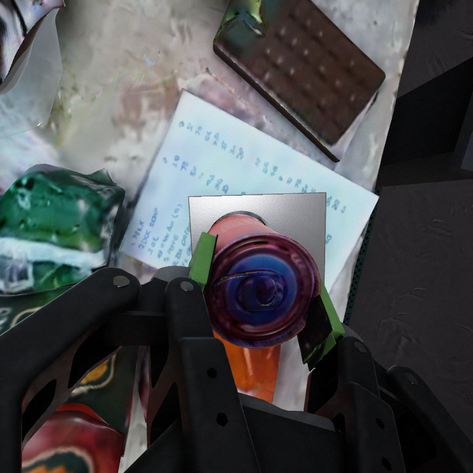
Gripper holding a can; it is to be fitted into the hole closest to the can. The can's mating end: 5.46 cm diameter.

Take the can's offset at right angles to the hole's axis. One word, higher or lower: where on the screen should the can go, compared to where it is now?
higher
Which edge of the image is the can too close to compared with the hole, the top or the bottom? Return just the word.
bottom
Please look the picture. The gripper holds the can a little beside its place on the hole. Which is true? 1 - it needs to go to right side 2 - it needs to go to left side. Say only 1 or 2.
1
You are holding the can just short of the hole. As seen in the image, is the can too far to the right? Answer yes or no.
No
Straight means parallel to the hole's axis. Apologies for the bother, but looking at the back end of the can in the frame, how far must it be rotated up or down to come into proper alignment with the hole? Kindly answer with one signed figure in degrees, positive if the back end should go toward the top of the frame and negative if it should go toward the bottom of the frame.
+2°
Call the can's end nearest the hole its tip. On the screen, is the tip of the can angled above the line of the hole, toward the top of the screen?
Yes
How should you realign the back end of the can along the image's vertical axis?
Tilt it up
